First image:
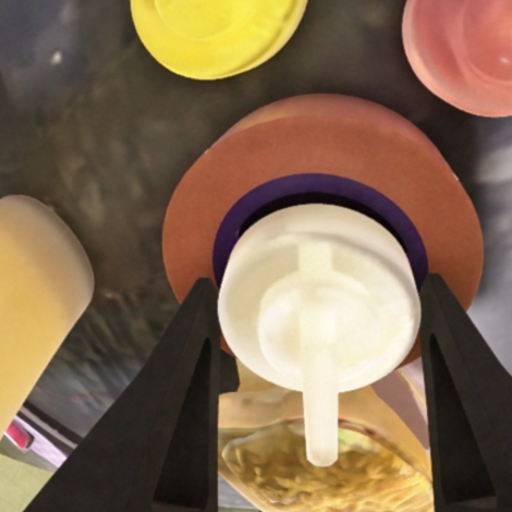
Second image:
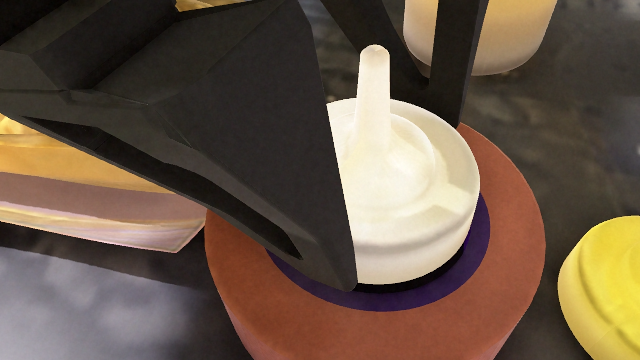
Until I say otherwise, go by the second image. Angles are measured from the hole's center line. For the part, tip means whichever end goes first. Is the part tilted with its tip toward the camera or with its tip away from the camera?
It's tilted 4° with its tip away from the camera.
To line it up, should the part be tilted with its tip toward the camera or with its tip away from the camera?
Tilt it 4° with its tip toward the camera.
